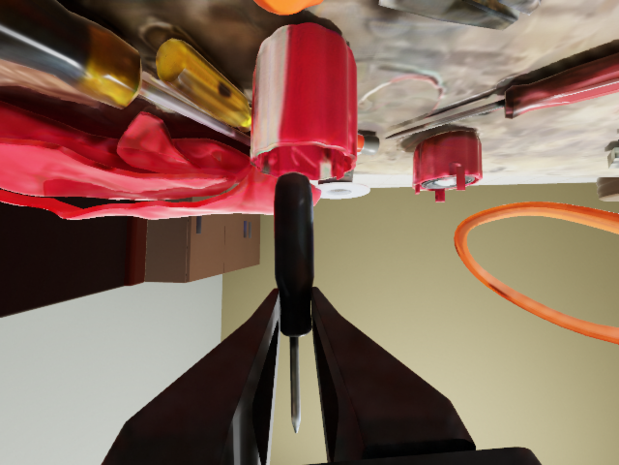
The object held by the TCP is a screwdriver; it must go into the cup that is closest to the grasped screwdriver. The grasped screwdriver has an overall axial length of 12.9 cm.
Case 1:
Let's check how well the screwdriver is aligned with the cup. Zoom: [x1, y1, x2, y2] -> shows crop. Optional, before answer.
[160, 100, 380, 320]
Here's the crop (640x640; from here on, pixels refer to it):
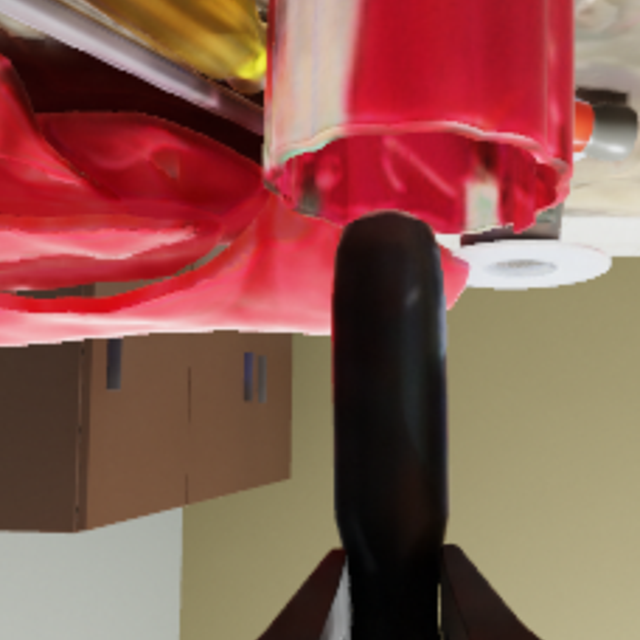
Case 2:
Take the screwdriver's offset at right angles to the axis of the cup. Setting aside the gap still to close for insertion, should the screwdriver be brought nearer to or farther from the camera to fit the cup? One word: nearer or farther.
nearer
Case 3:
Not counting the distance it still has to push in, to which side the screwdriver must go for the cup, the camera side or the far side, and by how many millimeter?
To the camera side, 10.9 mm.
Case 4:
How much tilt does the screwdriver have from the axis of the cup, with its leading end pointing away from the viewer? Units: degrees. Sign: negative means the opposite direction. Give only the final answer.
+1
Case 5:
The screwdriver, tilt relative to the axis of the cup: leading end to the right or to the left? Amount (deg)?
left, 2°
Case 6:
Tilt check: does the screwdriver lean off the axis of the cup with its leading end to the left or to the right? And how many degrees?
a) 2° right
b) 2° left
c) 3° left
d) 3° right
b
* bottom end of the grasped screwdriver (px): (387, 218)
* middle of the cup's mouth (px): (420, 193)
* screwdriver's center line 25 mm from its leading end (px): (390, 354)
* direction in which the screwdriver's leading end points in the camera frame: [-0.03, -1.00, 0.07]
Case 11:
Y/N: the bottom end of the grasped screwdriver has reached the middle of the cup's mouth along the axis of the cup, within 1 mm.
yes
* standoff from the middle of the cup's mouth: 0.8 mm
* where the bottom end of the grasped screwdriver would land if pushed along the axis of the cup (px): (387, 213)
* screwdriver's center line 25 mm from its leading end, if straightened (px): (386, 354)
